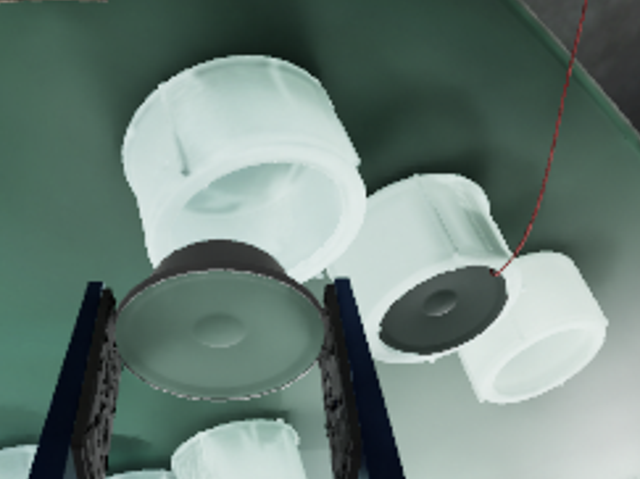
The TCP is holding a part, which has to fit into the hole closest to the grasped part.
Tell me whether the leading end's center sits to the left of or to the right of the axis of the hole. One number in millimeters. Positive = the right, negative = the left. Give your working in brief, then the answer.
Leading end at (219, 281), hole at (259, 230)
Gap along the axis ≈ 18.0 mm
Pushed straight in, it lands at (205, 229)
Its miss has a component of 51.7 px to the left
Scale that way ≈ 3.67 px/mm
Offset = 51.7 / 3.67 = 14.1 mm
Final answer: -14.1
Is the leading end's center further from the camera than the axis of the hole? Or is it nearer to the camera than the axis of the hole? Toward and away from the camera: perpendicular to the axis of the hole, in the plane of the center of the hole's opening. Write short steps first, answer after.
Leading end at (219, 281), hole at (259, 230)
Gap along the axis ≈ 18.0 mm
Pushed straight in, it lands at (205, 229)
Its miss has a component of 16.7 px nearer to the camera
Scale that way ≈ 2.4 px/mm
Offset = 16.7 / 2.4 = 7.0 mm
Final answer: nearer
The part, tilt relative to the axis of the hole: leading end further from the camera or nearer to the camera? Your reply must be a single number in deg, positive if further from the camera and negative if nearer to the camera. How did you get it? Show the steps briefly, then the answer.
Leading end at (219, 281)
10 mm back along its center line: (219, 311)
If it were straight, that would be at (227, 312)
The difference has a component of 2.3 px nearer to the camera
At about 2.35 px/mm, that's 2.3 / 2.35 = 1.0 mm
Its rear end leans asin(1.0 / 10) = 6° that way, so its leading end points further from the camera
Final answer: 6
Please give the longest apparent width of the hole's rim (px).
179 px
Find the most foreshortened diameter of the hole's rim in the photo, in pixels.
117 px
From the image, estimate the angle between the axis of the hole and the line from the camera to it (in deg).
50°
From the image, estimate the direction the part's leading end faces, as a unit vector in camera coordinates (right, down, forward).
[0.05, -0.68, 0.74]
